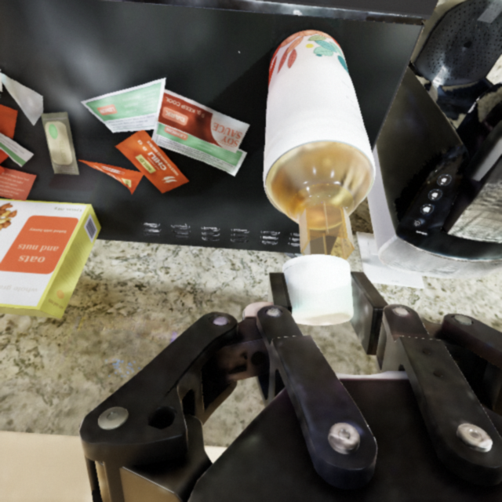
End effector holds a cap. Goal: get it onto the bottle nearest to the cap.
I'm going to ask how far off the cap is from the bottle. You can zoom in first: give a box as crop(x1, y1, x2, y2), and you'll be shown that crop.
crop(260, 210, 390, 340)
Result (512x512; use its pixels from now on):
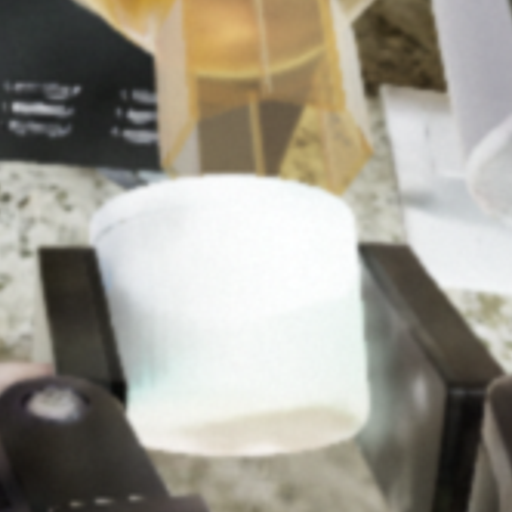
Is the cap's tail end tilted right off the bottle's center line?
No
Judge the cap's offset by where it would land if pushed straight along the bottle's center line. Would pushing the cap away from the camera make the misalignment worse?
No
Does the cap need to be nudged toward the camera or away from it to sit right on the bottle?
Away from it
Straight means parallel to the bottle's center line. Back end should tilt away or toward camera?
toward
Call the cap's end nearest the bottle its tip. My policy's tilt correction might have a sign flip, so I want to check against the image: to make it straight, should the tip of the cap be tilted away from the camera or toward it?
The tip should be tilted away from the camera.
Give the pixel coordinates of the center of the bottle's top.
[265, 160]
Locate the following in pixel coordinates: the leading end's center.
[219, 226]
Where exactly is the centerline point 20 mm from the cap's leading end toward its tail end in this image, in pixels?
[223, 387]
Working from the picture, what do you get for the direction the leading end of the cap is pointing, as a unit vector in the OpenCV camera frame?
[0.05, -0.91, 0.42]
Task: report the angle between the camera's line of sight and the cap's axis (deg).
68°
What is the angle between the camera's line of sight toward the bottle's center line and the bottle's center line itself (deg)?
52°
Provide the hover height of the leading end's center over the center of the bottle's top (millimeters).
12 mm
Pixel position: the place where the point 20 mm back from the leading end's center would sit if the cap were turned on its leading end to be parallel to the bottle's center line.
[232, 371]
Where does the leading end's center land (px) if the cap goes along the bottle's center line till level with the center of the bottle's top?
[212, 146]
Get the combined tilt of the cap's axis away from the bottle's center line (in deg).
13°
